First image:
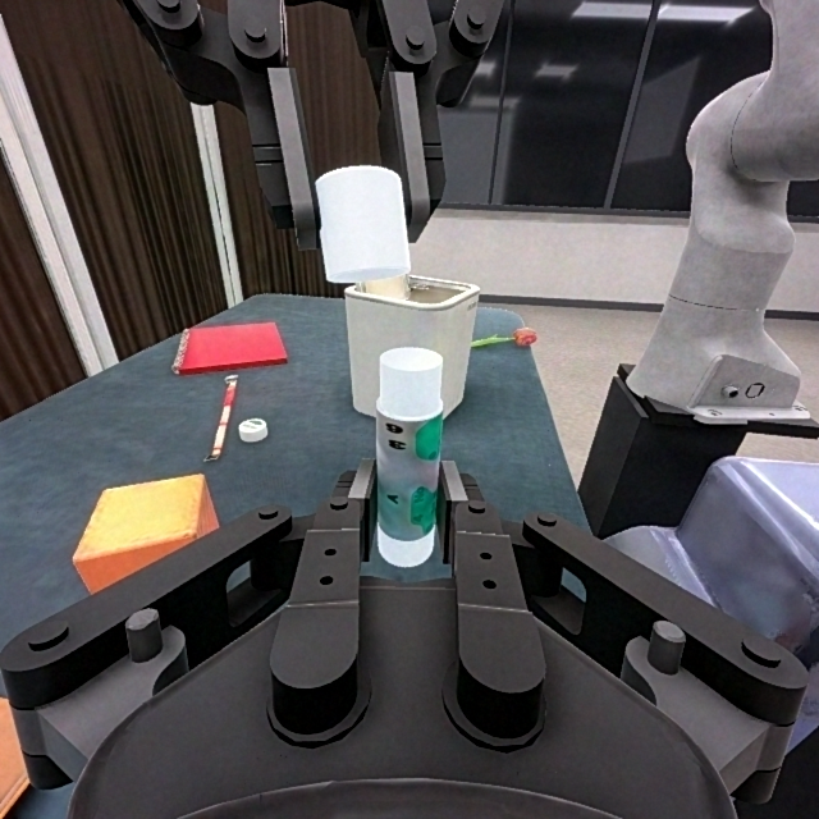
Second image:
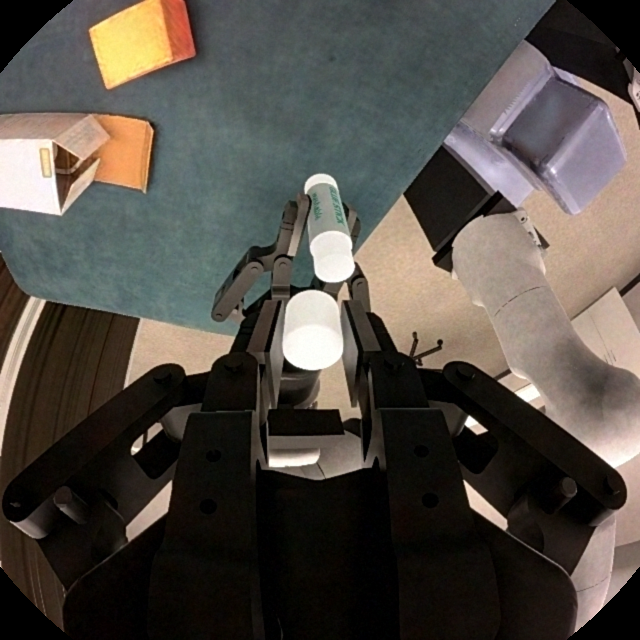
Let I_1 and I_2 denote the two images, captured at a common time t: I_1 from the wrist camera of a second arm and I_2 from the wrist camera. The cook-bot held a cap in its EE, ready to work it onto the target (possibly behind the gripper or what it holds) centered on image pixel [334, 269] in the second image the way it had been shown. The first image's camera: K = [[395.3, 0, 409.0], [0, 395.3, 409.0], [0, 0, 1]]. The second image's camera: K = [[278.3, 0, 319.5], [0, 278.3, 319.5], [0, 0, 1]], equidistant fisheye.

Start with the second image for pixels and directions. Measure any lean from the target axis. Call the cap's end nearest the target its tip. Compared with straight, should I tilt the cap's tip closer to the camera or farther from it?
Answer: Closer to the camera.

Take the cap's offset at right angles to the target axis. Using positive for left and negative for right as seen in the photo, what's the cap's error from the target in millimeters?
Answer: +13.1 mm

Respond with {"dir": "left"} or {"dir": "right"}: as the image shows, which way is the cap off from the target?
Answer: {"dir": "left"}

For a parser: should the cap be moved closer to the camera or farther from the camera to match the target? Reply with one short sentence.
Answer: It should be moved farther from the camera.

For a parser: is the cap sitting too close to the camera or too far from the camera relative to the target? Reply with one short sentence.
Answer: It is too close to the camera.

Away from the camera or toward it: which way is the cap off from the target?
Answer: toward
